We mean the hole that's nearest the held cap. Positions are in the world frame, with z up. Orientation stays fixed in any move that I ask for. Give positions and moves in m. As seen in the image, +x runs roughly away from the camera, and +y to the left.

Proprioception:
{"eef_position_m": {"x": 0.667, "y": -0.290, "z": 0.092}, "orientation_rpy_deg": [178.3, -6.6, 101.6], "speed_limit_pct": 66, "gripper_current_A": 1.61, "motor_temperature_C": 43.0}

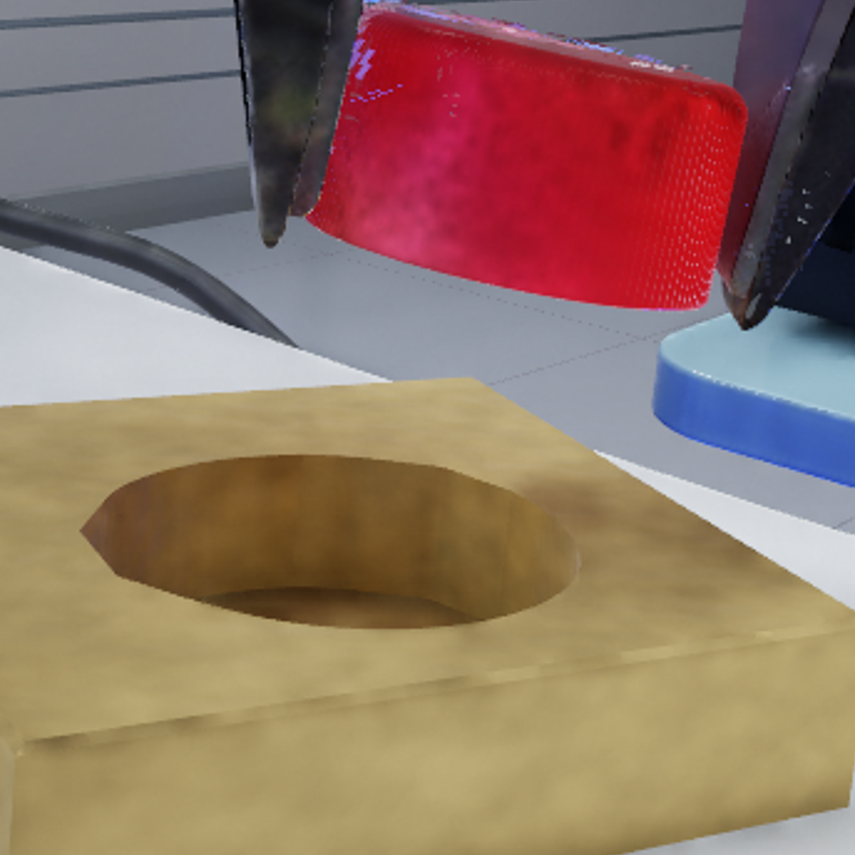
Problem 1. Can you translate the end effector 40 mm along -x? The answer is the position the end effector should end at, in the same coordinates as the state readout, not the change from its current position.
{"x": 0.627, "y": -0.290, "z": 0.092}
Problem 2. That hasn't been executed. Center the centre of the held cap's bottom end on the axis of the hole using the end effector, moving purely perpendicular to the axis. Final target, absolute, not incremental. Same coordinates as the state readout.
{"x": 0.653, "y": -0.282, "z": 0.092}
